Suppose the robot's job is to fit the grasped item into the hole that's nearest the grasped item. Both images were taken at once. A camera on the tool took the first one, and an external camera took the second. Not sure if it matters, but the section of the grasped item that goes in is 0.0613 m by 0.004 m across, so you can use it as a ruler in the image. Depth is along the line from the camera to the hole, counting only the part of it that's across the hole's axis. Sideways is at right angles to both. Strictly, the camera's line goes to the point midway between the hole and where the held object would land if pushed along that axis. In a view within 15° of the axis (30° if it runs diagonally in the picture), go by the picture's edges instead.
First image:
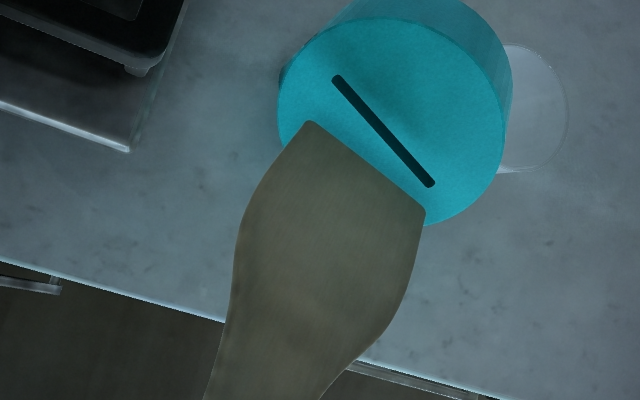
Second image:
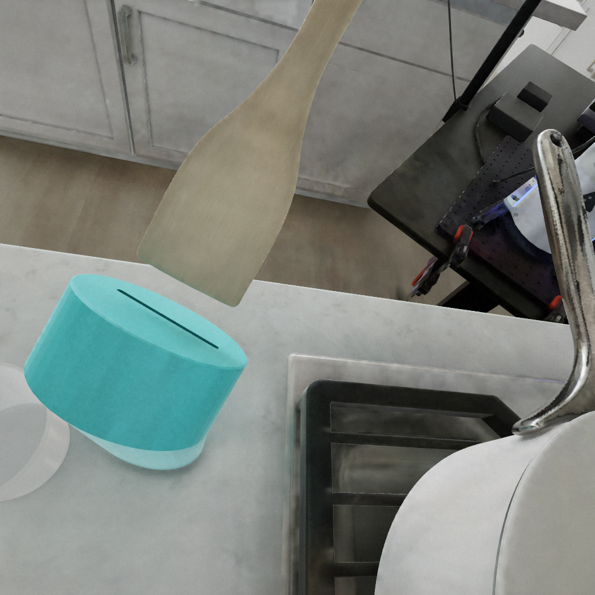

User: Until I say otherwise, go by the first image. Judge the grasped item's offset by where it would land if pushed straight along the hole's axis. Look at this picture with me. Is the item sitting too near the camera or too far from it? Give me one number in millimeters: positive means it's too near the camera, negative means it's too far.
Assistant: -4.8 mm

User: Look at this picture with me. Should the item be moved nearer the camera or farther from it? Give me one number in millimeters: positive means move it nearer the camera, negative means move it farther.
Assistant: +4.8 mm

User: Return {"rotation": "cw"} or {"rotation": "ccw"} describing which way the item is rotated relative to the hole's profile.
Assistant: {"rotation": "ccw"}
